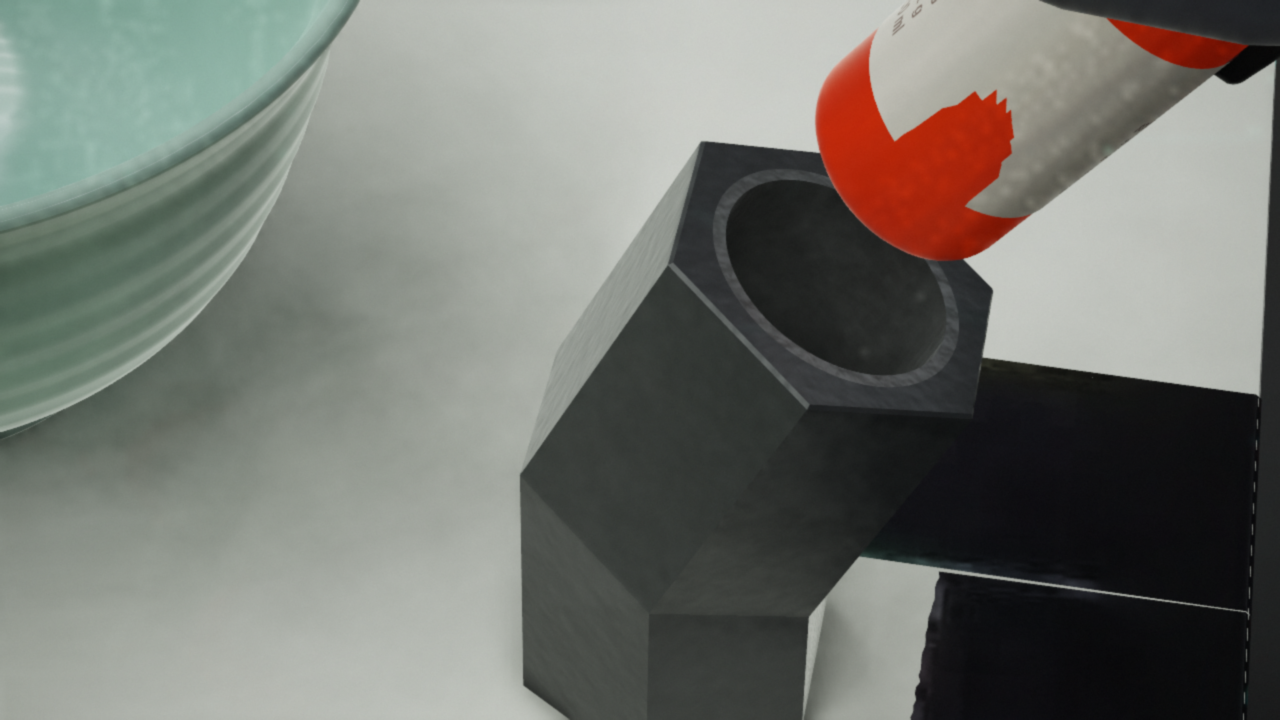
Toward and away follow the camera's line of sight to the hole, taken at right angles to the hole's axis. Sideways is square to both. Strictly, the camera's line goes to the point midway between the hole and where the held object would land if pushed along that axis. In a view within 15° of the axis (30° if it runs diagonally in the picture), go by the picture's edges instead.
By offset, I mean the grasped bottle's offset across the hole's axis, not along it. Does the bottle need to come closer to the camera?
No.

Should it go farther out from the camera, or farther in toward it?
Farther out from the camera, 7.7 mm.

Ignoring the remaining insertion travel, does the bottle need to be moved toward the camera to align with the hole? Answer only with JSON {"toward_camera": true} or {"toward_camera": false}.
{"toward_camera": false}

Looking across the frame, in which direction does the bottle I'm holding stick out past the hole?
To the left.

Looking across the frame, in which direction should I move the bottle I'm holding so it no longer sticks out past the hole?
To the right.

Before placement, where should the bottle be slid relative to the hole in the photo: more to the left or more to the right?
It should be slid more to the right.

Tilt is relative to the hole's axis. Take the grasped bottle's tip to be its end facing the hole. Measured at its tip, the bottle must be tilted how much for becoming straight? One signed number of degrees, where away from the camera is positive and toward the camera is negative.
-4°

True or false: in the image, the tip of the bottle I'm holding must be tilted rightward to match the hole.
True

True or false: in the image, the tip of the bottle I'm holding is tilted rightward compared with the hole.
False

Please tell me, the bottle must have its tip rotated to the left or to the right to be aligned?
To the right.
